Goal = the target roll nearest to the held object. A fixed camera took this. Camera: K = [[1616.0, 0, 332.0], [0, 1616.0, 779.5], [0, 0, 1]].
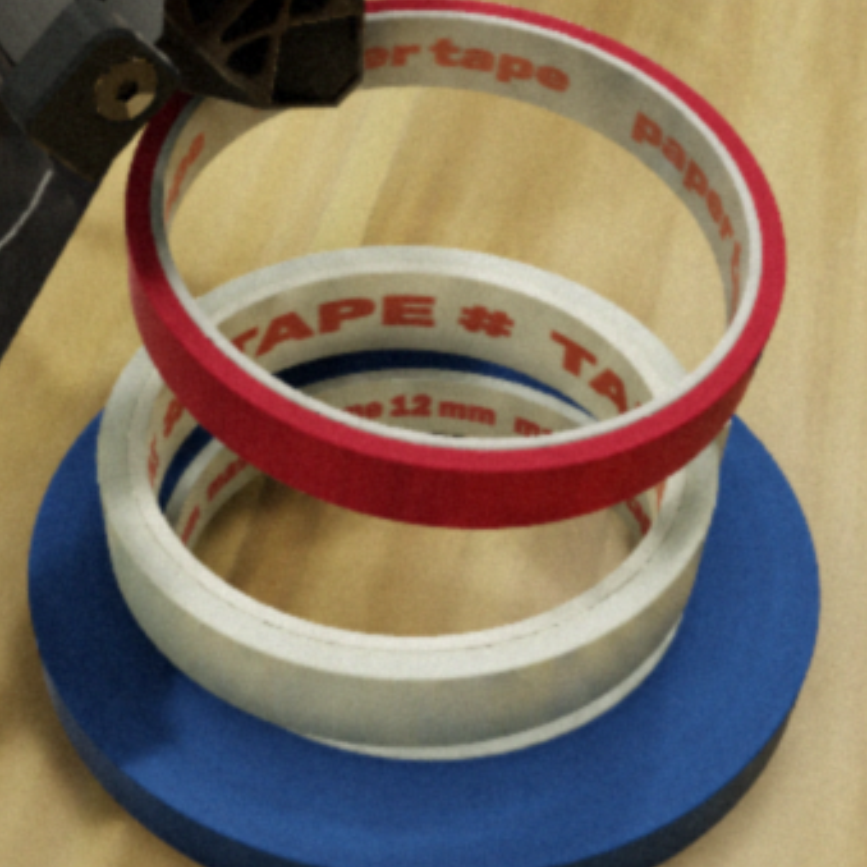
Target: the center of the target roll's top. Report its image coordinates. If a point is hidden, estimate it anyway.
(415, 434)

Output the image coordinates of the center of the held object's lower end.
(447, 276)

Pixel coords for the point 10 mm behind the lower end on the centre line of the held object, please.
(457, 218)

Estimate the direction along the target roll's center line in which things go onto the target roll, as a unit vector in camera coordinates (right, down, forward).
[0.00, 0.58, 0.81]

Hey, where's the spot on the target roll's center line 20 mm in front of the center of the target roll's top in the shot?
(421, 322)

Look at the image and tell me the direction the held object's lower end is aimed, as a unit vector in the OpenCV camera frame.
[-0.07, 0.48, 0.87]

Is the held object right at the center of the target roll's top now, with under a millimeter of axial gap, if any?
no

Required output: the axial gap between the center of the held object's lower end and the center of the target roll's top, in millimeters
23.2

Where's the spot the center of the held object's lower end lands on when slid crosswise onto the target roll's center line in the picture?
(422, 303)

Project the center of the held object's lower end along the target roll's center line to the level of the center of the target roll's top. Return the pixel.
(438, 408)

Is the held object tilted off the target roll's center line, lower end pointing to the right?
no

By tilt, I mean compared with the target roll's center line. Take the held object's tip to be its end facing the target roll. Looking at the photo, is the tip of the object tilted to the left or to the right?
To the left.

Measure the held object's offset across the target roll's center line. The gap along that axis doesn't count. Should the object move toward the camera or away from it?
toward

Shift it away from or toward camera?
Toward

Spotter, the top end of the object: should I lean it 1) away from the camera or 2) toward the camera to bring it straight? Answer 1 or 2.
1

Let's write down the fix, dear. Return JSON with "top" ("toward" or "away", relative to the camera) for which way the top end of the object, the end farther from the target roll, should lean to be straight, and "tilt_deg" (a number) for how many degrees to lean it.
{"top": "away", "tilt_deg": 7}
